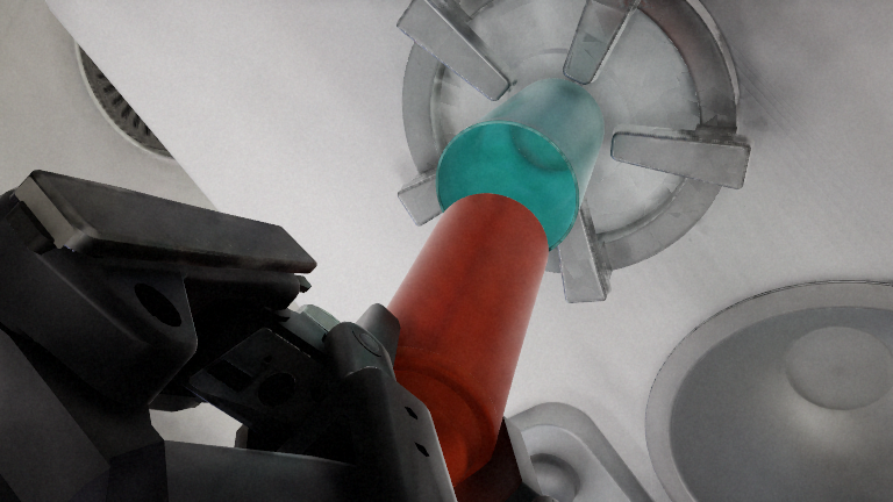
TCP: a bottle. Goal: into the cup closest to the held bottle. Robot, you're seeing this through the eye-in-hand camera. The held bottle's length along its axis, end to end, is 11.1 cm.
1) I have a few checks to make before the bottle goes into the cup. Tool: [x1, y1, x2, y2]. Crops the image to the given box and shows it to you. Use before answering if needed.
[260, 10, 710, 460]
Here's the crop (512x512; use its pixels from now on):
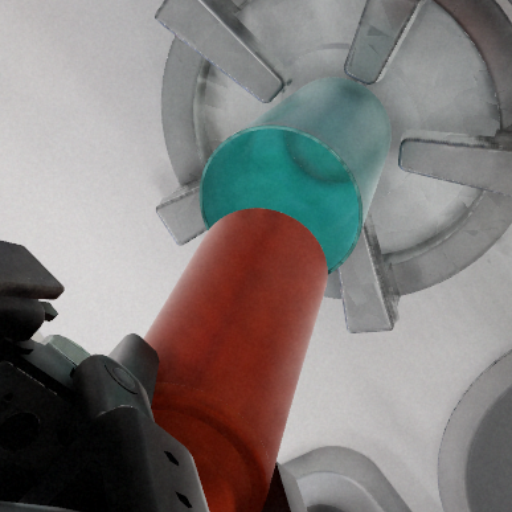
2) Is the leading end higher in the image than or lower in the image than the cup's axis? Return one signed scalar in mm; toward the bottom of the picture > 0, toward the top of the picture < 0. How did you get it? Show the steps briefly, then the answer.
Leading end at (262, 268), cup at (278, 207)
Gap along the axis ≈ 22.2 mm
Pushed straight in, it lands at (286, 234)
Its miss has a component of 24.9 px toward the bottom of the picture
Scale that way ≈ 3.25 px/mm
Offset = 24.9 / 3.25 = 7.7 mm
Answer: +7.7
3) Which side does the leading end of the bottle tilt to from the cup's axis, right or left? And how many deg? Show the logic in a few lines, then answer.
Leading end at (262, 268)
50 mm back along its center line: (217, 372)
If it were straight, that would be at (191, 370)
The difference has a component of 26.8 px right
At about 4.42 px/mm, that's 26.8 / 4.42 = 6.1 mm
Its tail end leans asin(6.1 / 50) = 7° that way, so its leading end points left
Answer: left, 7 degrees
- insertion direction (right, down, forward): [0.35, -0.44, 0.82]
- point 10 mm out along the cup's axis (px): (267, 222)
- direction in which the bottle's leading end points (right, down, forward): [0.24, -0.45, 0.86]
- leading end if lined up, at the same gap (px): (252, 240)
